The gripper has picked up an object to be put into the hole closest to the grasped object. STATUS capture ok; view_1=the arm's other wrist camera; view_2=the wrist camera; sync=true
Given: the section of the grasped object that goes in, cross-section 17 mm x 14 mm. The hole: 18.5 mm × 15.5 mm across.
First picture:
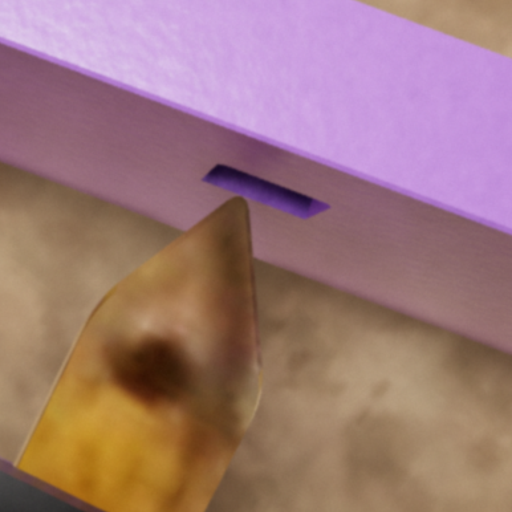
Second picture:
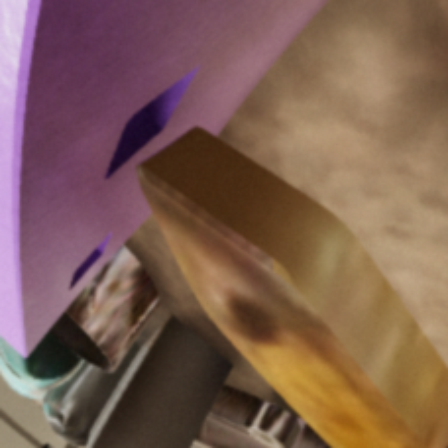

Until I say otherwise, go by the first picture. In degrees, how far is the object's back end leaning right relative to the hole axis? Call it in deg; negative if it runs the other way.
-4

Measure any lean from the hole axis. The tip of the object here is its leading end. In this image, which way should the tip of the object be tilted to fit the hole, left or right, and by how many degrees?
Left, 4 degrees

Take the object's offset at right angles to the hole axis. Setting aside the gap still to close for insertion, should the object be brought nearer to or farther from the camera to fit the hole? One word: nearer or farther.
nearer

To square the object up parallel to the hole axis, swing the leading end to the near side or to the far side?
Near side

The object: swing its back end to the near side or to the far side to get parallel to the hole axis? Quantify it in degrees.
8° to the far side

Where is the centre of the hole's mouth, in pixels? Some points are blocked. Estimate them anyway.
(264, 192)

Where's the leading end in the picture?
(232, 206)

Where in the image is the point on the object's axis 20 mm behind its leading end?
(181, 317)

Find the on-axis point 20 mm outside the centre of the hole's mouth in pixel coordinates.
(219, 309)

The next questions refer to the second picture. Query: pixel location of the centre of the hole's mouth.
(148, 125)

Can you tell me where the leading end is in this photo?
(164, 146)

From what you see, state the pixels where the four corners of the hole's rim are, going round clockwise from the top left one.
(127, 119), (200, 64), (163, 129), (102, 183)

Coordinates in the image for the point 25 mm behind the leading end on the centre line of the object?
(259, 265)

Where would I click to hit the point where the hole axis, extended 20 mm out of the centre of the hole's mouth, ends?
(241, 212)

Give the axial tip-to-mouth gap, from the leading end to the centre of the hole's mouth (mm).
4

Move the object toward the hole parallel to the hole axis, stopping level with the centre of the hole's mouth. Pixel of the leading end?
(149, 131)

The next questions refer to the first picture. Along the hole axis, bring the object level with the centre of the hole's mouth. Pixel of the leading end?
(240, 186)
